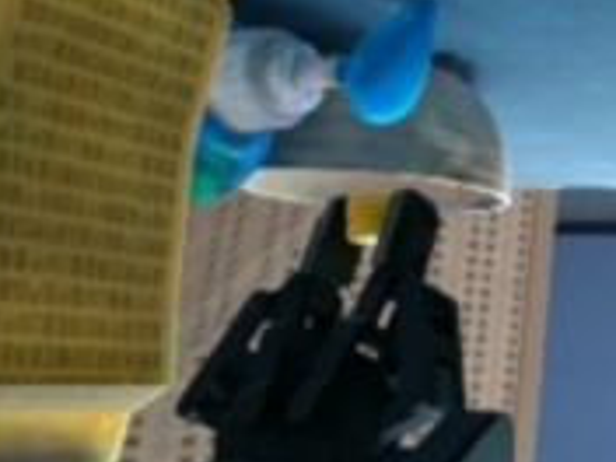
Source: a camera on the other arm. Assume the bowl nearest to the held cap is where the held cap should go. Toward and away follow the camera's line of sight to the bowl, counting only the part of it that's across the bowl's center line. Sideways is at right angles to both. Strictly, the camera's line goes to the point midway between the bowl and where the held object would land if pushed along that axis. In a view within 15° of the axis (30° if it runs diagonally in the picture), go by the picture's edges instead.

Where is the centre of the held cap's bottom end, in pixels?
[386, 199]
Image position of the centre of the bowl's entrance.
[372, 193]
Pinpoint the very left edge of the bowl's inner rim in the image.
[230, 181]
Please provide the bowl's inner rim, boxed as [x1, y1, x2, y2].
[230, 170, 504, 212]
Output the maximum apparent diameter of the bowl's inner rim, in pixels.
274
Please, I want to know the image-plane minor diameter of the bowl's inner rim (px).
36
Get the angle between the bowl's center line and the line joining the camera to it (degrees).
81.9
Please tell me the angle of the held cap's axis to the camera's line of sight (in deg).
79.6
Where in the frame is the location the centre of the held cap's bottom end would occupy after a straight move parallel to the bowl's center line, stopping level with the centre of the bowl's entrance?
[387, 196]
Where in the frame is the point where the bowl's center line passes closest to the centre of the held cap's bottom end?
[372, 196]
